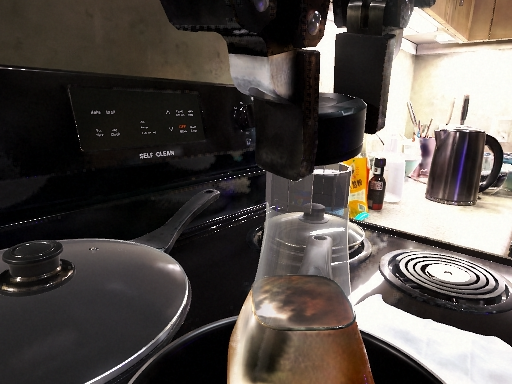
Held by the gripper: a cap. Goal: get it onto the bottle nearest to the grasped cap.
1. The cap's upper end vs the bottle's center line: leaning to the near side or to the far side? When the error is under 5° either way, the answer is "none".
Near side
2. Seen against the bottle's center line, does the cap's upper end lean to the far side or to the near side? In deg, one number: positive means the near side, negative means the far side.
13
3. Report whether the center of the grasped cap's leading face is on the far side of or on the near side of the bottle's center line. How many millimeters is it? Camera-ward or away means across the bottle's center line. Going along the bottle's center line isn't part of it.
Hard to tell from this view: probably between 5.0 mm to the near side and 5.0 mm to the far side. I'd look again from closer, or from another side.
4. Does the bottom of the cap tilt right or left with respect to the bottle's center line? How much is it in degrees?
2° right
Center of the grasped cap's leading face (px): (310, 150)
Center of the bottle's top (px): (309, 165)
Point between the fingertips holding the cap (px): (324, 148)
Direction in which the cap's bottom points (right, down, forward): [0.05, 0.88, 0.46]
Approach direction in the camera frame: [-0.02, 0.97, 0.25]
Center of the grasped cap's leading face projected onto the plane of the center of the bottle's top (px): (309, 165)
